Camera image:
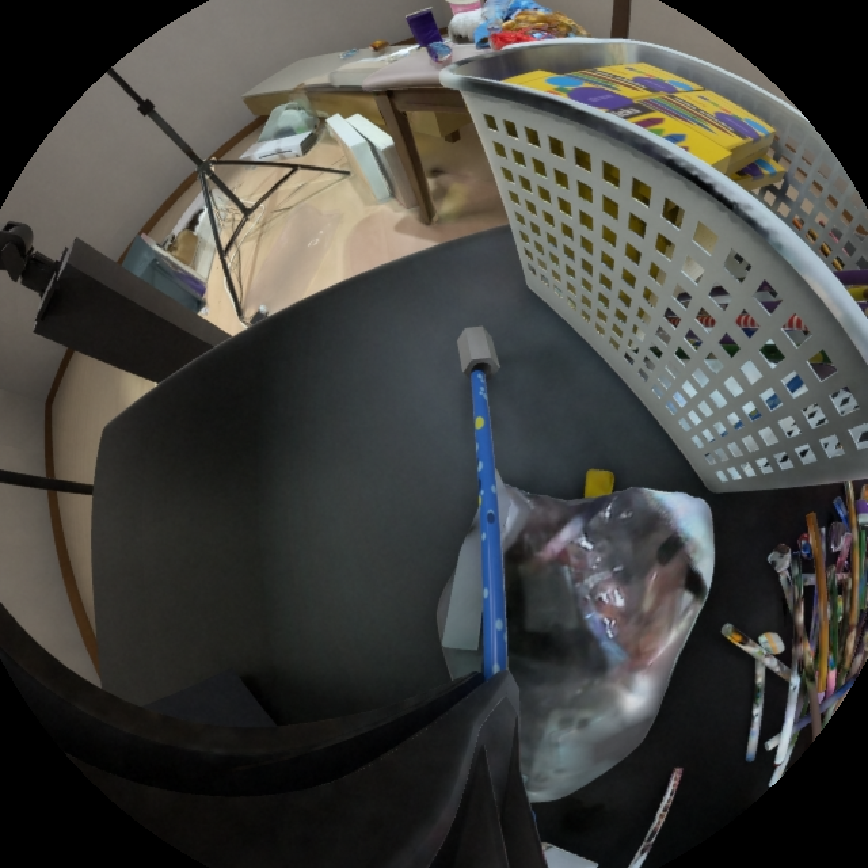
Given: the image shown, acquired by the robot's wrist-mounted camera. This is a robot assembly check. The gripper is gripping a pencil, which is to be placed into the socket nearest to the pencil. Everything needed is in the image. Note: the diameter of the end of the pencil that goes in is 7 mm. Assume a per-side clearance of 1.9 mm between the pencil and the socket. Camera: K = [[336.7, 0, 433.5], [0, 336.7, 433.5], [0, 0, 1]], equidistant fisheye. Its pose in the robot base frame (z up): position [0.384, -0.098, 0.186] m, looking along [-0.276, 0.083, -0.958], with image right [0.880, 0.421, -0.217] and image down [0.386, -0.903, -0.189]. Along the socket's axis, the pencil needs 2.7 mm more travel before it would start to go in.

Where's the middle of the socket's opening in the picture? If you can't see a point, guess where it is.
(481, 370)
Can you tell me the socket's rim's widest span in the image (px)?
21
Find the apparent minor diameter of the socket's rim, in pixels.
14
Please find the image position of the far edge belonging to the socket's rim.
(482, 377)
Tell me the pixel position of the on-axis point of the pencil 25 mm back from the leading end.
(481, 410)
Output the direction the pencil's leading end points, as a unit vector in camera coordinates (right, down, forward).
[0.03, -0.75, 0.66]
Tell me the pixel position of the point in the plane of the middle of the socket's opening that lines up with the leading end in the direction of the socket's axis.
(477, 371)
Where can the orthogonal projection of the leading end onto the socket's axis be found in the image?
(482, 373)
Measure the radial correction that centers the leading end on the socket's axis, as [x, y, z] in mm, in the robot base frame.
[1.9, 1.5, 0.4]
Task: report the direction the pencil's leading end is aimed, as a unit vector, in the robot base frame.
[-0.44, 0.74, -0.50]
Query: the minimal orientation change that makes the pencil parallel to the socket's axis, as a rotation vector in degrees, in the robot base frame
[7, 6, 3]
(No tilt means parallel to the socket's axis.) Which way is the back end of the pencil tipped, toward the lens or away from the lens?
Toward the lens
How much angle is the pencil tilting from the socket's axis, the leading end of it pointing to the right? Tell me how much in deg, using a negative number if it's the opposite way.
4
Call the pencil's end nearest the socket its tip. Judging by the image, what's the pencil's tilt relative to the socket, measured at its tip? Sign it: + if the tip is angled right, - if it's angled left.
4°
